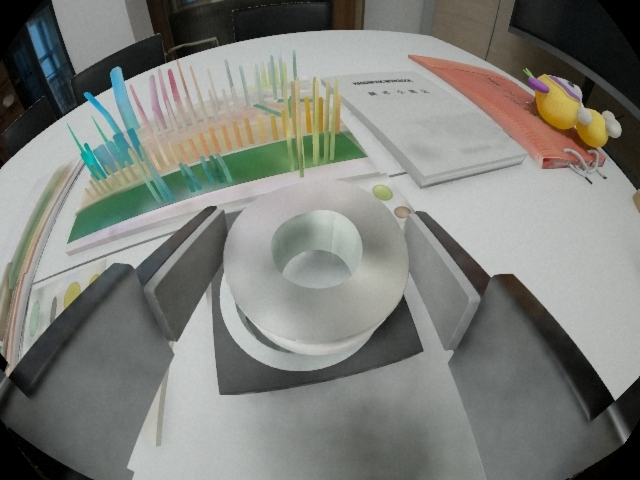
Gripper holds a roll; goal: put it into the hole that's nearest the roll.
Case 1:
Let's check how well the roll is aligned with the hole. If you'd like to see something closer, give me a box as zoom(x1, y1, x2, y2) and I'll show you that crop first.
zoom(150, 160, 440, 450)
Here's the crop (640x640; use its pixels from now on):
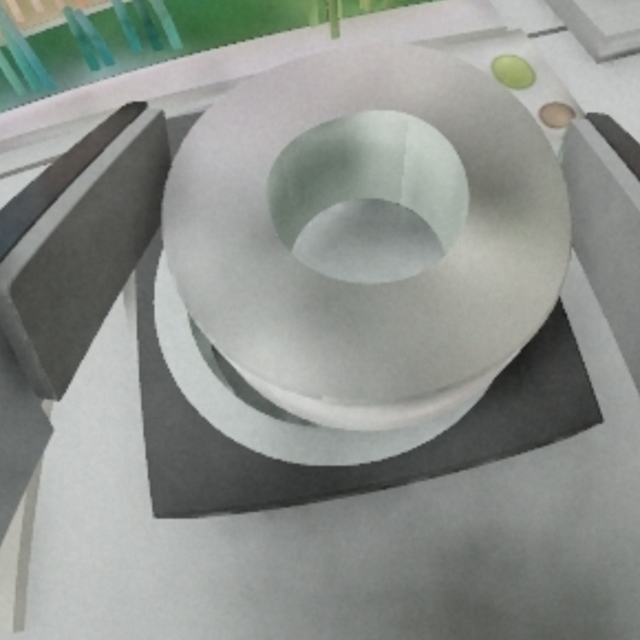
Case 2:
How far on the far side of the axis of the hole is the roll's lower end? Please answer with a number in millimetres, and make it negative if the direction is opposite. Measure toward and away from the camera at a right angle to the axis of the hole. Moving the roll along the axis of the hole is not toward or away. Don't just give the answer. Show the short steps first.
Leading end at [368, 266], hole at [331, 277]
Gap along the axis ≈ 11.8 mm
Pushed straight in, it lands at [370, 288]
Its miss has a component of 15.5 px closer to the camera
Scale that way ≈ 4.17 px/mm
Offset = 15.5 / 4.17 = 3.7 mm
Answer: -3.7
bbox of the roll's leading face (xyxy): [207, 134, 529, 431]
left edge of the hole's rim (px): [185, 294]
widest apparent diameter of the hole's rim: 296 px
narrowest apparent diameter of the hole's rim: 270 px
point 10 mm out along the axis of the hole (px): [327, 258]
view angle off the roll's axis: 24°
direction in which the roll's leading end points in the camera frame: [-0.01, 0.55, 0.84]
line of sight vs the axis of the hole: 24°
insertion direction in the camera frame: [0.01, 0.56, 0.83]
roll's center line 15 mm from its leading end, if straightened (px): [366, 230]
